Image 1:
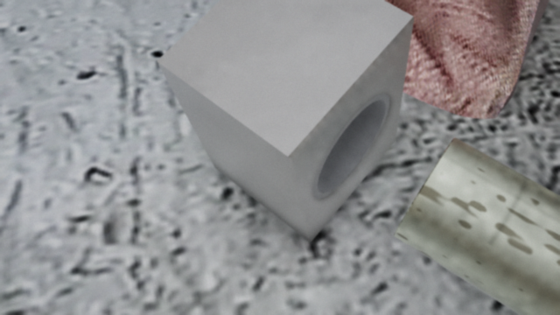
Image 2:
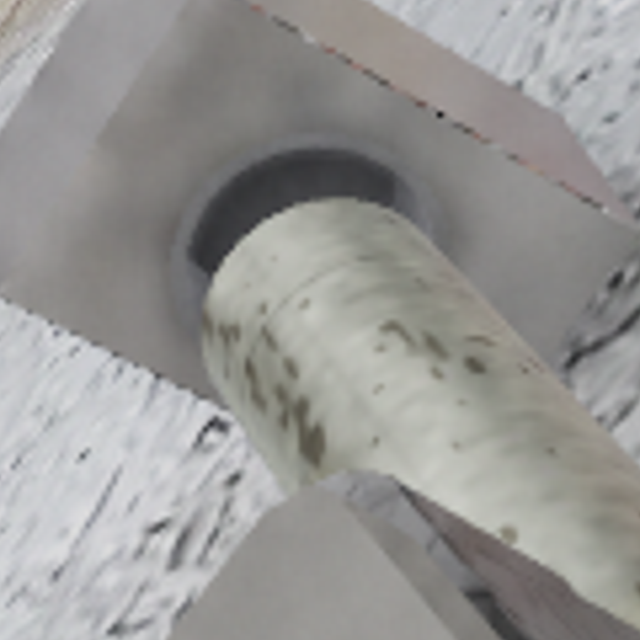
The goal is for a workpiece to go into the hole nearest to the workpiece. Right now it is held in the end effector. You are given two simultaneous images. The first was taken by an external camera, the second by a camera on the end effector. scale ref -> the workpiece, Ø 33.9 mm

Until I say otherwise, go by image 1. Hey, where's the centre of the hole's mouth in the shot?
(352,147)
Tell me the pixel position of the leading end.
(423,186)
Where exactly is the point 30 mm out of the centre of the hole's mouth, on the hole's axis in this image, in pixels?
(433,202)
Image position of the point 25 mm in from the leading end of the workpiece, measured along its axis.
(501,233)
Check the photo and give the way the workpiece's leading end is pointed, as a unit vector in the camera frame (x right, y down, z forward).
[-0.82, -0.51, 0.26]
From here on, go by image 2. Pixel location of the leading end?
(327,320)
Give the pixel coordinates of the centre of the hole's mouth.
(312,264)
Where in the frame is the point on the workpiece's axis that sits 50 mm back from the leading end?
(447,474)
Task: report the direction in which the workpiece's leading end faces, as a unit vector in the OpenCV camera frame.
[-0.40, -0.33, 0.85]
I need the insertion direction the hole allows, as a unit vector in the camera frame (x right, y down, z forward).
[-0.29, -0.38, 0.88]
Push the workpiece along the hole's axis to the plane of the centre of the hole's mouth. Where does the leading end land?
(297,246)
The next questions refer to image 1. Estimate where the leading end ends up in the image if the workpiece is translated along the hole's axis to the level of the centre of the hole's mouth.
(354,140)
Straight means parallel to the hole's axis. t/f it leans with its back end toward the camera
false
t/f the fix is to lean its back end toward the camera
true
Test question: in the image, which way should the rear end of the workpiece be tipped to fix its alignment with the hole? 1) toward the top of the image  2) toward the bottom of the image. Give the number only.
2
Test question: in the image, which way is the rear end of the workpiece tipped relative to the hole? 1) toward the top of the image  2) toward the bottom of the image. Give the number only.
1
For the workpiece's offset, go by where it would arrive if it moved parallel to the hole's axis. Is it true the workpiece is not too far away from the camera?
Yes
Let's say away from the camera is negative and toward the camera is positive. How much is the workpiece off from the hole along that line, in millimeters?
+3 mm
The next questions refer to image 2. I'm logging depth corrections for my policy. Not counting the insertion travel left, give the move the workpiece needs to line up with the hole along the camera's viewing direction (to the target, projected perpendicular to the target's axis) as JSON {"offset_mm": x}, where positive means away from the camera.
{"offset_mm": 3}
